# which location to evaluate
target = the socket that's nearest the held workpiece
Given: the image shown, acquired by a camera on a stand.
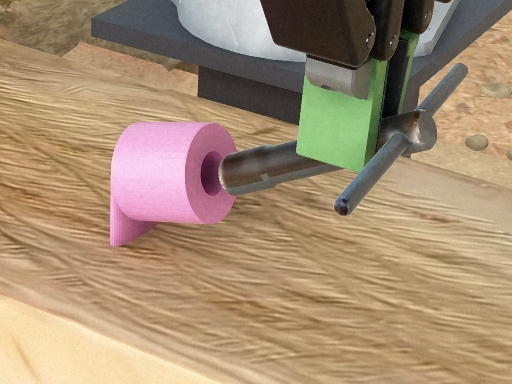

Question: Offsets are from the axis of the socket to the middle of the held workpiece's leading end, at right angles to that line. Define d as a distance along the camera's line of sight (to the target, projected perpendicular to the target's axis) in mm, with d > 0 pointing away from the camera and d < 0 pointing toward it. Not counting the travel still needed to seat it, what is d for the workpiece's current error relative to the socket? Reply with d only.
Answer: -1.7
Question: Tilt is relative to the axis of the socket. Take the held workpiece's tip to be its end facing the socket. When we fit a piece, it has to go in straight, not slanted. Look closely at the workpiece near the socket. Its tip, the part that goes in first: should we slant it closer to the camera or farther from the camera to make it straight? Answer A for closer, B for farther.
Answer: A
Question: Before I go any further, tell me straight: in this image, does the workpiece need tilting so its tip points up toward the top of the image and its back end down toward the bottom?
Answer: Yes
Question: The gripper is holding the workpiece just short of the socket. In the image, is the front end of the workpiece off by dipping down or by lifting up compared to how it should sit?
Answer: down
